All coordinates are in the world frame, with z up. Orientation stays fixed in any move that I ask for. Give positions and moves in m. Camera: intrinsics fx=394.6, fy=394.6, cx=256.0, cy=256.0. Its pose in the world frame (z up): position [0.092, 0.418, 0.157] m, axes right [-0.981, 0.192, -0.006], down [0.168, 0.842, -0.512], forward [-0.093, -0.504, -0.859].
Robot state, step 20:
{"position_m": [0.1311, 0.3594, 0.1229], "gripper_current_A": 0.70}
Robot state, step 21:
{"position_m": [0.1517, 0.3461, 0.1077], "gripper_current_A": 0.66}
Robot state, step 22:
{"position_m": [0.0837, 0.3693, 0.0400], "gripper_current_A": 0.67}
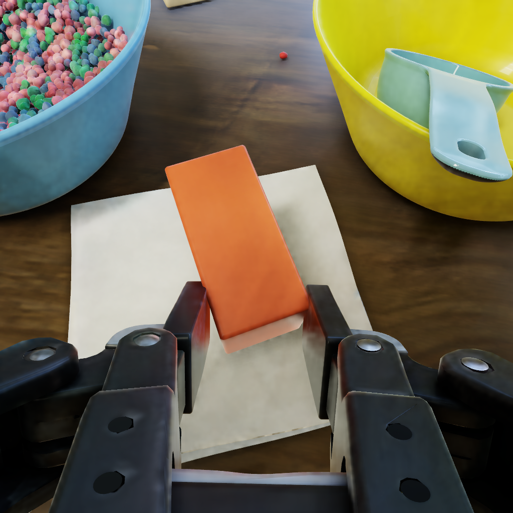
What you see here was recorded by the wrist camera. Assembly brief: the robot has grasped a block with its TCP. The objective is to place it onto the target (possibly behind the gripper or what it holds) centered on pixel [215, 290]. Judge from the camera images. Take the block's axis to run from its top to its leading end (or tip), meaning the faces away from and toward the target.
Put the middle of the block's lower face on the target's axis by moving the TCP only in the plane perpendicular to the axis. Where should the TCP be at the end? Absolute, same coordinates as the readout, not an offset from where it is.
[0.0935, 0.3667, 0.0400]

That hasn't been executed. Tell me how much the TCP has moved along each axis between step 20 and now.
[-0.0474, 0.0099, -0.0829]

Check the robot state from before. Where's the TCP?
[0.0837, 0.3693, 0.0400]

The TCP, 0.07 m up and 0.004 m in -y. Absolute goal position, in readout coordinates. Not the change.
[0.0837, 0.3653, 0.1100]
